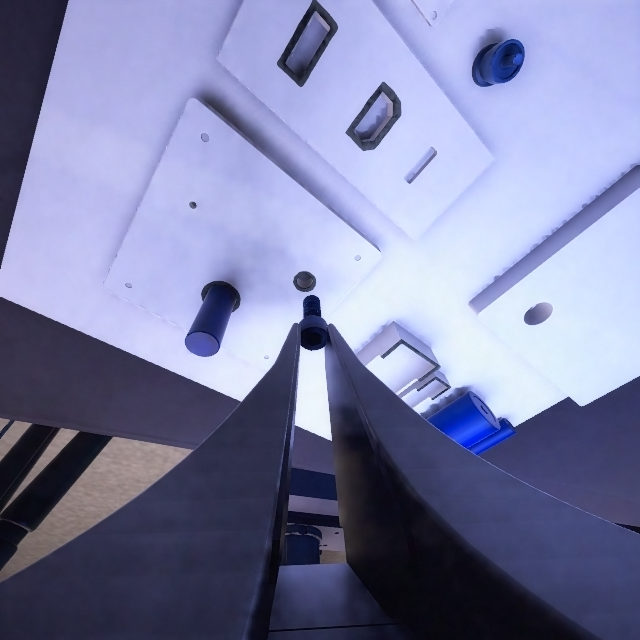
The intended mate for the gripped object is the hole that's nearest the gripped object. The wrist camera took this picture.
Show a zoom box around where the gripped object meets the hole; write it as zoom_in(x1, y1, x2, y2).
zoom_in(220, 220, 370, 370)
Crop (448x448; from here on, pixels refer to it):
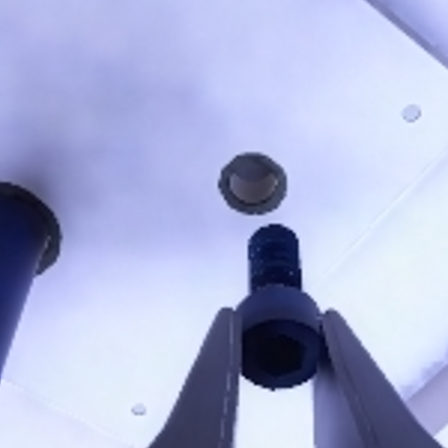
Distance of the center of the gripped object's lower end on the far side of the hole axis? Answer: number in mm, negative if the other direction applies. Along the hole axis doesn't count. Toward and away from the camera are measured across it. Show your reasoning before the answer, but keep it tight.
Leading end at (273, 243), hole at (253, 185)
Gap along the axis ≈ 30.9 mm
Pushed straight in, it lands at (268, 156)
Its miss has a component of 27.7 px closer to the camera
Scale that way ≈ 4.77 px/mm
Offset = 27.7 / 4.77 = 5.8 mm
Answer: -5.8
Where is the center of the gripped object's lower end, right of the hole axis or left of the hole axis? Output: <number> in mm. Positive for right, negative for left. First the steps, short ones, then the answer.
Leading end at (273, 243), hole at (253, 185)
Gap along the axis ≈ 30.9 mm
Pushed straight in, it lands at (268, 156)
Its miss has a component of 16.3 px right
Scale that way ≈ 5.31 px/mm
Offset = 16.3 / 5.31 = 3.1 mm
Answer: +3.1
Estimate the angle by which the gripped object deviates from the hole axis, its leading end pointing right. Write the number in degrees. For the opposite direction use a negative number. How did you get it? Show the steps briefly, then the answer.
Leading end at (273, 243)
20 mm back along its center line: (277, 319)
If it were straight, that would be at (278, 318)
The difference has a component of 0.6 px left
At about 7.11 px/mm, that's 0.6 / 7.11 = 0.1 mm
Its tail end leans asin(0.1 / 20) = 0° that way
Answer: 0
